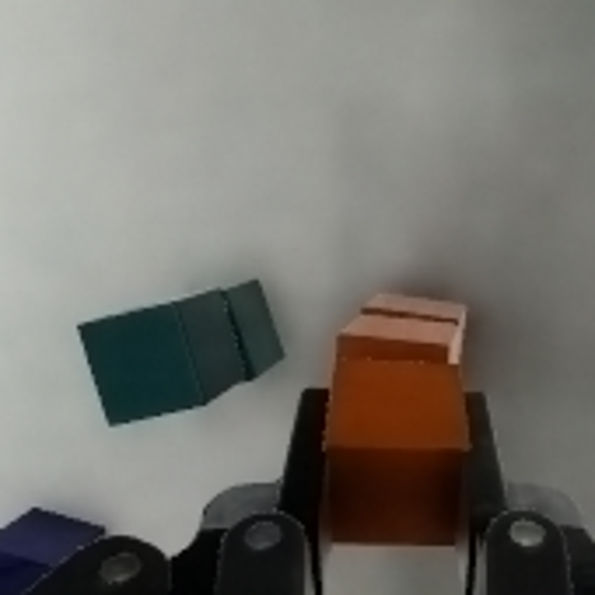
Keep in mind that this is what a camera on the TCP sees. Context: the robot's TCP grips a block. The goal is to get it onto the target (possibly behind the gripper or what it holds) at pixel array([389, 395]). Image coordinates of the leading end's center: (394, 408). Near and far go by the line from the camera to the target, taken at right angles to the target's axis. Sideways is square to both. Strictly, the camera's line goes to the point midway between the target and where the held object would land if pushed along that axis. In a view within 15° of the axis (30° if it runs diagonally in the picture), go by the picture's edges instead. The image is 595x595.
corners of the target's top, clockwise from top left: (336, 332), (451, 344), (441, 456), (329, 443)
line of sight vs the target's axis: 19°
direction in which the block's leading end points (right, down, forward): [-0.05, -0.53, 0.85]
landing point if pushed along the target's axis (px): (401, 395)
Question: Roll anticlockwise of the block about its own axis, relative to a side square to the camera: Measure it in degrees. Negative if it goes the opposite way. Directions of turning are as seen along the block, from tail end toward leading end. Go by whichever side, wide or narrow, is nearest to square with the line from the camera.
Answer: -3
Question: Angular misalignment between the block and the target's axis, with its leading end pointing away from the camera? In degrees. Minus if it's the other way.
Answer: -16
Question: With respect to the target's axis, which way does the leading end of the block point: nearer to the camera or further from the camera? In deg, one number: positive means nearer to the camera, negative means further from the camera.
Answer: 16
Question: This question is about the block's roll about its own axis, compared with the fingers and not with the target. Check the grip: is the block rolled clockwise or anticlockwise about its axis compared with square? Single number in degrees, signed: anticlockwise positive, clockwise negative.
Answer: -2
